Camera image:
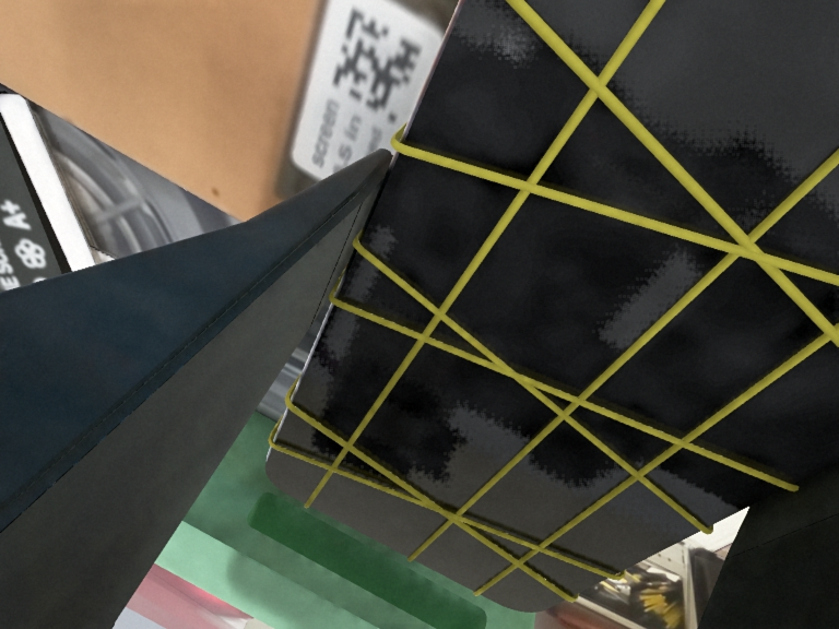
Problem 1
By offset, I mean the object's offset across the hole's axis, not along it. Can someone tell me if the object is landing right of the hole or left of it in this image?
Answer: It's landing left of it.
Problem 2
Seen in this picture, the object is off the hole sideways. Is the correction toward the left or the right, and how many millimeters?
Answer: Toward the right, 2.8 mm
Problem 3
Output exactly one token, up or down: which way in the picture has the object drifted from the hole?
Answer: down
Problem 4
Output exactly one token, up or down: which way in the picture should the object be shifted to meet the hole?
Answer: up
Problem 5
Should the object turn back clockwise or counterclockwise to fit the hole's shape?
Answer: clockwise
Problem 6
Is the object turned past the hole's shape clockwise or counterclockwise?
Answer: counterclockwise
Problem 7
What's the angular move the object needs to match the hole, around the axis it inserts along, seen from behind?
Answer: 2 degrees clockwise
